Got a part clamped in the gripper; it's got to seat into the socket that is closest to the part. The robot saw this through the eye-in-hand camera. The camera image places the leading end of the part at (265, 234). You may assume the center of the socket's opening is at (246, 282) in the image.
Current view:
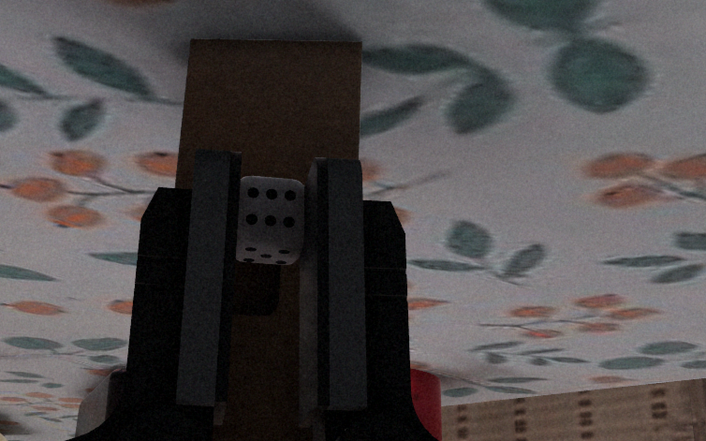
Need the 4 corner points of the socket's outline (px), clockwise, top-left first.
(215, 249), (281, 251), (277, 316), (209, 313)

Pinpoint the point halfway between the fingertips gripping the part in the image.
(272, 220)

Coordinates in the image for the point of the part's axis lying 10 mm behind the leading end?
(270, 212)

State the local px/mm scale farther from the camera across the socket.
4.5

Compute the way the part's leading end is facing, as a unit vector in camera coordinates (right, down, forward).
[-0.13, 0.33, 0.93]

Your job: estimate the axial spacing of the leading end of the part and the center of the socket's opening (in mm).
36.9

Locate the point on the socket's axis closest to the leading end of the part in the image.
(222, 217)

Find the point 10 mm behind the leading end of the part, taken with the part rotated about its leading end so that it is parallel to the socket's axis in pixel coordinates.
(259, 211)

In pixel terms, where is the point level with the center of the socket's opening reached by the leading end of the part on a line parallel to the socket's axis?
(281, 296)

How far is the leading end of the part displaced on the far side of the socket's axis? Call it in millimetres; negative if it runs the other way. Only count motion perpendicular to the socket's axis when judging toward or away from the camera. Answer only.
-5.3

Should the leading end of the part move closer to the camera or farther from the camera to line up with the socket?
farther

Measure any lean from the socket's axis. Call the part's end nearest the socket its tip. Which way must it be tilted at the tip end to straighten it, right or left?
right

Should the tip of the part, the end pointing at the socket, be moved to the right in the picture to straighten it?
Yes

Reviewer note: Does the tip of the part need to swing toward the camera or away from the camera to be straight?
The tip needs to swing 3.3° toward the camera.

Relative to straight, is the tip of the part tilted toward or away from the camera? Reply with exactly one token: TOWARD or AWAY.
AWAY

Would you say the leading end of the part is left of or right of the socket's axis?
right

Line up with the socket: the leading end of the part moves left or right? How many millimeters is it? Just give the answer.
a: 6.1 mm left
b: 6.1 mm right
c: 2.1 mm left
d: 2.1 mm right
a

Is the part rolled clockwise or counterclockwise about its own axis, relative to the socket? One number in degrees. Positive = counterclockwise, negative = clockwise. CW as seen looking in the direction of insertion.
0.8
